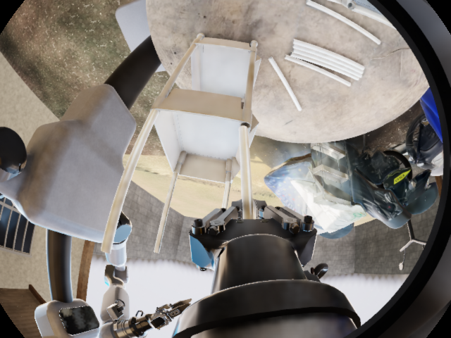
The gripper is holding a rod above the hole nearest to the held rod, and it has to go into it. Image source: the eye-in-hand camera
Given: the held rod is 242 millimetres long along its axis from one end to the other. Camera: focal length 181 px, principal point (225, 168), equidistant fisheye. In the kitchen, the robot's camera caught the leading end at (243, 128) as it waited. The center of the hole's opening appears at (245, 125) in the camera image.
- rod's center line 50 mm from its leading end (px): (244, 154)
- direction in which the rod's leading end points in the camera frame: [0.00, -0.89, 0.46]
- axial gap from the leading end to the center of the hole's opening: 3.6 mm
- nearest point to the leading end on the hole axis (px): (245, 127)

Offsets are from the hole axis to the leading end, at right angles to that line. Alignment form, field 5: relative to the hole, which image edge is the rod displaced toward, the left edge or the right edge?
Left edge

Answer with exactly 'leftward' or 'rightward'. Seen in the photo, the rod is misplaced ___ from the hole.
leftward

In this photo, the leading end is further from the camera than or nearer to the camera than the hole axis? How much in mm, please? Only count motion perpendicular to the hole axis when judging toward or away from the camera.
Unclear from this view: somewhere between 5.0 mm nearer and 6.0 mm further. A closer look or another angle would help.

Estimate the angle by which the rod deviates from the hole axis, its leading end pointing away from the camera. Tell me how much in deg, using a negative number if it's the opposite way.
1
